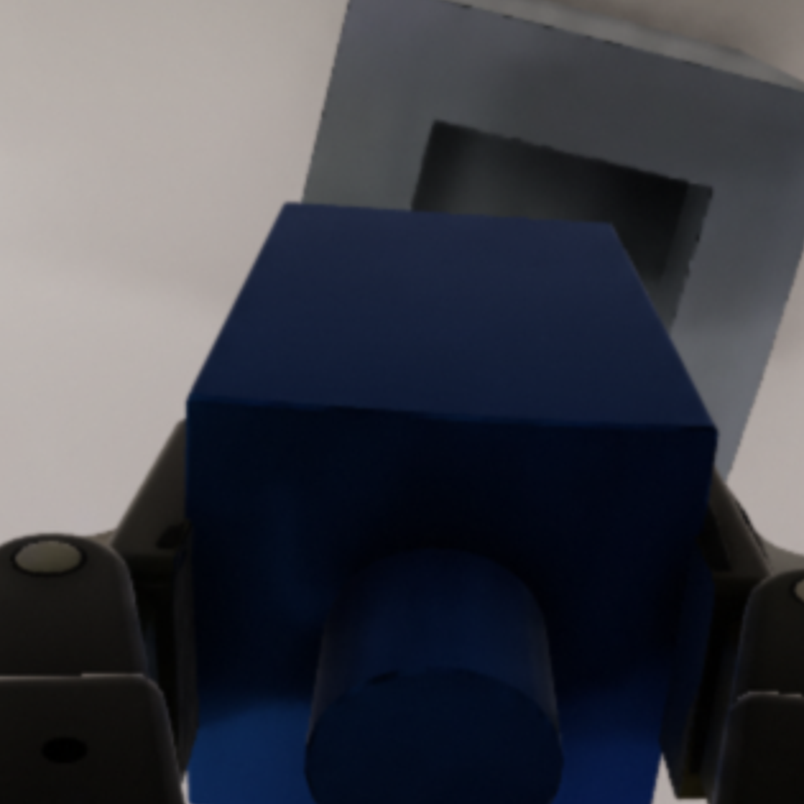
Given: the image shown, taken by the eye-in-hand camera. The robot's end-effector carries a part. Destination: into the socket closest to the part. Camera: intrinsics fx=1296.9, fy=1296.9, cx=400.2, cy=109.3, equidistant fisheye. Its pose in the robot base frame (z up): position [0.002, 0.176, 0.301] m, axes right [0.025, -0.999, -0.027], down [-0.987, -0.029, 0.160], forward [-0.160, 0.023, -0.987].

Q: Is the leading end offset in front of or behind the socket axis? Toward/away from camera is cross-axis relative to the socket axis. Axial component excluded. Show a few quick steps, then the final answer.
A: Leading end at (437, 368), socket at (537, 290)
Gap along the axis ≈ 52.5 mm
Pushed straight in, it lands at (437, 263)
Its miss has a component of 40.2 px toward the viewer
Scale that way ≈ 5.39 px/mm
Offset = 40.2 / 5.39 = 7.5 mm
=> in front
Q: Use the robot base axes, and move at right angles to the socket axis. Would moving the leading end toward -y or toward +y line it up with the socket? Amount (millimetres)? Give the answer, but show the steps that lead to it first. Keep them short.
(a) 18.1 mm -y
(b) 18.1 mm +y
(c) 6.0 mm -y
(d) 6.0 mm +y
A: Move to the right ≈ 17.0 mm, along [0.17, -0.99, 0.00]
Move away from the viewer ≈ 7.4 mm, along [-0.99, -0.17, 0.00]
y: 17.0 × -0.99 + 7.4 × -0.17 = -18.1 mm
=> a
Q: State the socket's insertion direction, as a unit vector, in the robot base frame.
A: [0.00, 0.00, -1.00]
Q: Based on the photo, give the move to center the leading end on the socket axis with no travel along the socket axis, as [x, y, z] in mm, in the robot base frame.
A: [-4.5, -18.0, 0.0]
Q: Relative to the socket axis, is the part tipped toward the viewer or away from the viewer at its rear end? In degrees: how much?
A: 0°
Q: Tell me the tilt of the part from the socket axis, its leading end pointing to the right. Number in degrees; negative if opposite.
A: 0
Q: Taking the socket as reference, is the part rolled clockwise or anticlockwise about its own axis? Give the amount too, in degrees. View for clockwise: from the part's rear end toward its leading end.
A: anticlockwise, 10°
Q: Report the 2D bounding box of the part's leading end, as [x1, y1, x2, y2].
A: [271, 200, 613, 518]
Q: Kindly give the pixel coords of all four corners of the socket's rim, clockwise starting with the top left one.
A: (432, 118), (713, 186), (633, 447), (364, 388)
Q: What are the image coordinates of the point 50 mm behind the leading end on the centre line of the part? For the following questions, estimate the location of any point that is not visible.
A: (435, 539)
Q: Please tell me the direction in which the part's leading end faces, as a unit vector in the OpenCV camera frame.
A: [0.03, -0.16, 0.99]
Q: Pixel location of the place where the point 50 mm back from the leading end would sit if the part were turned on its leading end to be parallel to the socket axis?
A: (436, 538)
